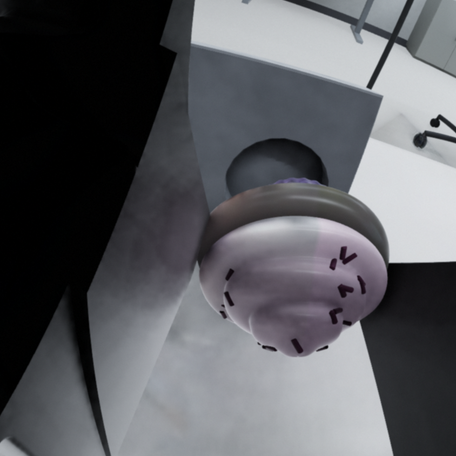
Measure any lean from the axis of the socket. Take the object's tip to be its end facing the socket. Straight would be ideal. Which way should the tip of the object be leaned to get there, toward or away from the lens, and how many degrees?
Away from the lens, 6.7°
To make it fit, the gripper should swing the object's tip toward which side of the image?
Left
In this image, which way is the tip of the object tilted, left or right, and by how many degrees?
Right, 7.2 degrees
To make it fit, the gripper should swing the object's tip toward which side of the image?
Left
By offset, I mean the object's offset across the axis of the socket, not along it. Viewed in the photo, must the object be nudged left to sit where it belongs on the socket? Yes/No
Yes
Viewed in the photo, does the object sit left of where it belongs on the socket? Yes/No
No
